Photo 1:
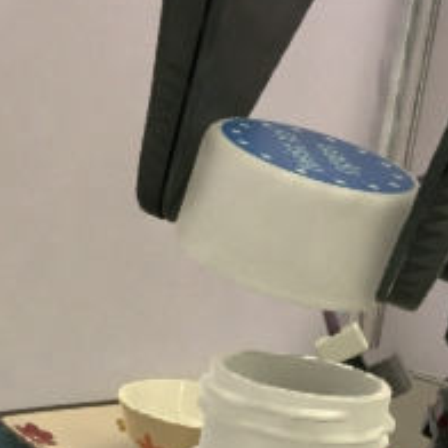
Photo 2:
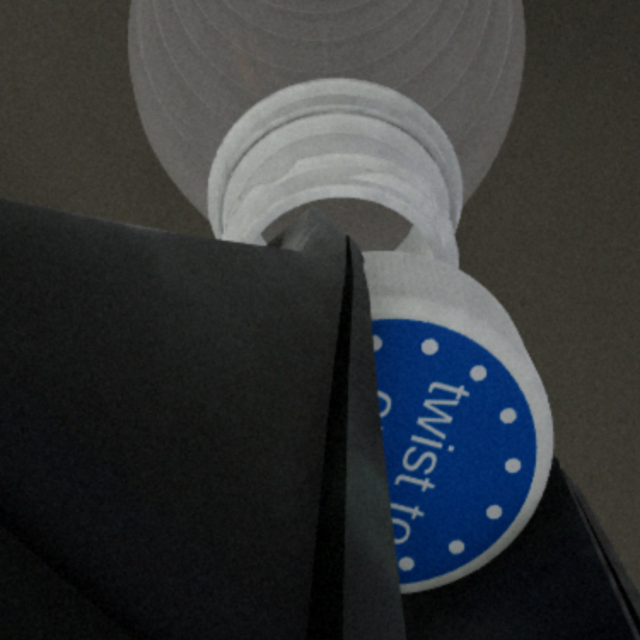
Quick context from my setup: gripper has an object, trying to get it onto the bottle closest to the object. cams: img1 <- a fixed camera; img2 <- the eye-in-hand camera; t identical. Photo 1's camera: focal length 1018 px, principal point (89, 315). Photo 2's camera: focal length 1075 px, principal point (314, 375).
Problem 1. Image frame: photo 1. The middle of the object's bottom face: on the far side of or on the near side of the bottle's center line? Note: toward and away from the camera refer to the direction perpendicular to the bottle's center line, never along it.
far side

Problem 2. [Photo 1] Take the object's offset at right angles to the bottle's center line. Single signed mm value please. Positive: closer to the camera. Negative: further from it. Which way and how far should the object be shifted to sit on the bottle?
0.9

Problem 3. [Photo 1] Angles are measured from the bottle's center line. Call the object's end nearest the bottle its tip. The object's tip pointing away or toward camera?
away

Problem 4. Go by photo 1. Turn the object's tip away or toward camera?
toward

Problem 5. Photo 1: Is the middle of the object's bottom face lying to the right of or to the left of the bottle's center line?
left

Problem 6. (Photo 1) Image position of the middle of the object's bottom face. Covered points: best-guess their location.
(279, 259)

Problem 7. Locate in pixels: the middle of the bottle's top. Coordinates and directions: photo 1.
(300, 371)

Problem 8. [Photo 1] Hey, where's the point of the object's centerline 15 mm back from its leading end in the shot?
(315, 157)

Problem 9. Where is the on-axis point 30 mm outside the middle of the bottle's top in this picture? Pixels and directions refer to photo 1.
(335, 155)

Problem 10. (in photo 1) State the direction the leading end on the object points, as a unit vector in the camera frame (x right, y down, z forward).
[-0.23, 0.87, 0.43]

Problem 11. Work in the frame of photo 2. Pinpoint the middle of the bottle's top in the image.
(339, 286)

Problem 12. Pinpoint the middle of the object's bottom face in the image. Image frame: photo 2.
(381, 394)

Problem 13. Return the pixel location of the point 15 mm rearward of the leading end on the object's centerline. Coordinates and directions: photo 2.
(390, 455)

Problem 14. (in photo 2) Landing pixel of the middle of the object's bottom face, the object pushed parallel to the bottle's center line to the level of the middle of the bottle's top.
(371, 314)

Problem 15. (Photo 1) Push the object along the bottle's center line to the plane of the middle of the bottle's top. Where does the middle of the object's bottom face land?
(263, 364)
